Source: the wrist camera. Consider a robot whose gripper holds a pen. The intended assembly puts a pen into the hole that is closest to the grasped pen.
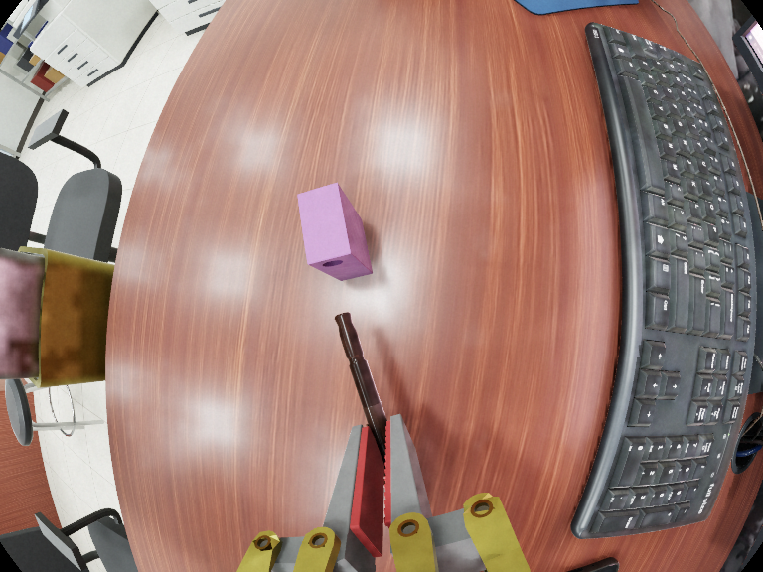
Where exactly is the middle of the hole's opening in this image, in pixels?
(332, 263)

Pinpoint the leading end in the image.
(342, 314)

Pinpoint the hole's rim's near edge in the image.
(332, 261)

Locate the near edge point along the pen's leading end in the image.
(341, 313)

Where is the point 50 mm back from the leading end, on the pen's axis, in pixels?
(375, 416)

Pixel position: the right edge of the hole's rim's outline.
(343, 261)

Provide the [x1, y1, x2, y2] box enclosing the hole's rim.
[322, 260, 343, 266]

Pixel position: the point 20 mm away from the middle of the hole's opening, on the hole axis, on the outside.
(340, 304)

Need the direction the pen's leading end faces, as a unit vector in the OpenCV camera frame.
[-0.31, -0.93, 0.19]

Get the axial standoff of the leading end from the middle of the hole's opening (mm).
24.7 mm

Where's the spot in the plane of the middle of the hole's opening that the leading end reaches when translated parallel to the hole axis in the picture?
(332, 263)

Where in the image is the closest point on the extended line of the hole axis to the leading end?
(342, 314)

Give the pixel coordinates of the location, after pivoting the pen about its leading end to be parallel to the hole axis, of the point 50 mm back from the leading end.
(364, 417)

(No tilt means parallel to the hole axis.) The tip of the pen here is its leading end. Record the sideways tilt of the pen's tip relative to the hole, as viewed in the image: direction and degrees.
Left, 6°

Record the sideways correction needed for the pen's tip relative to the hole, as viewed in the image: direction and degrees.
Right, 6°

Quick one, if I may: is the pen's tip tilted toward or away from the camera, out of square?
Away

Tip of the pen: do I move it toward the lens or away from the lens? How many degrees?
Toward the lens, 4°
